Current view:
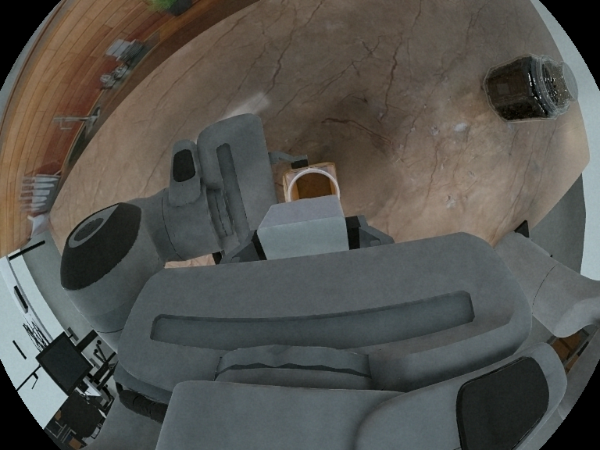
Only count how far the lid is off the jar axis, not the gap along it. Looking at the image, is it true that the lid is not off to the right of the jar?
Yes
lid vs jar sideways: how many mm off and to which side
3.5 mm, left
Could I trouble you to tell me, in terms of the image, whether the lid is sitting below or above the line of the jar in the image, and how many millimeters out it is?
Below, 19.0 mm
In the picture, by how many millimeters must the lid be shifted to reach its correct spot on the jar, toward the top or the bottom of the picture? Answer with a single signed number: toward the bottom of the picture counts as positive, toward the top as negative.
-19.0 mm
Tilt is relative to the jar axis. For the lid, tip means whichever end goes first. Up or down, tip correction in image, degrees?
Down 16°
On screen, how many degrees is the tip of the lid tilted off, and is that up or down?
16°, up
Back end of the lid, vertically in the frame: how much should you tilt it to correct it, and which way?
16°, up
